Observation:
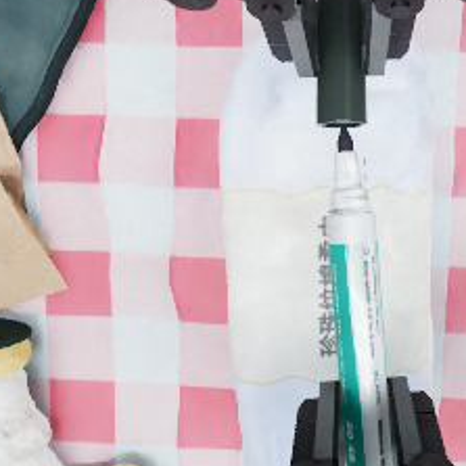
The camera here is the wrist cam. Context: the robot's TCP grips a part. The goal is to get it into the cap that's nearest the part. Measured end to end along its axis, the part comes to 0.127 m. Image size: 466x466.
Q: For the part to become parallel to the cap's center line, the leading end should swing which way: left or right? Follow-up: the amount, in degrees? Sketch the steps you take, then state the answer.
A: Leading end at [343, 128]
50 mm back along its center line: [356, 287]
If it were straight, that would be at [346, 287]
The difference has a component of 9.9 px right
At about 3.11 px/mm, that's 9.9 / 3.11 = 3.2 mm
Its back end leans asin(3.2 / 50) = 4° that way, so its leading end points left
Answer: right, 4°
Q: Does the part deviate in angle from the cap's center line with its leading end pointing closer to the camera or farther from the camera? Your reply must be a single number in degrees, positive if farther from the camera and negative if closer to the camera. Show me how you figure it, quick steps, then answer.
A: If it were straight, the part would be seen about 83° from end-on
It's seen about 81° from end-on
Its back end leans 83 - 81 = 2° closer to the camera, so its leading end points farther from the camera
Answer: 2
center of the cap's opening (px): [341, 125]
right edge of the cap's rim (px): [361, 124]
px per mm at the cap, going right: 3.1
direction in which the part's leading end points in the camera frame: [-0.08, -0.99, -0.10]
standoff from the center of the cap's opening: 1.5 mm
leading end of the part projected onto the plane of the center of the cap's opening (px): [343, 123]
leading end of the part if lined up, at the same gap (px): [341, 130]
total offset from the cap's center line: 4.7 mm
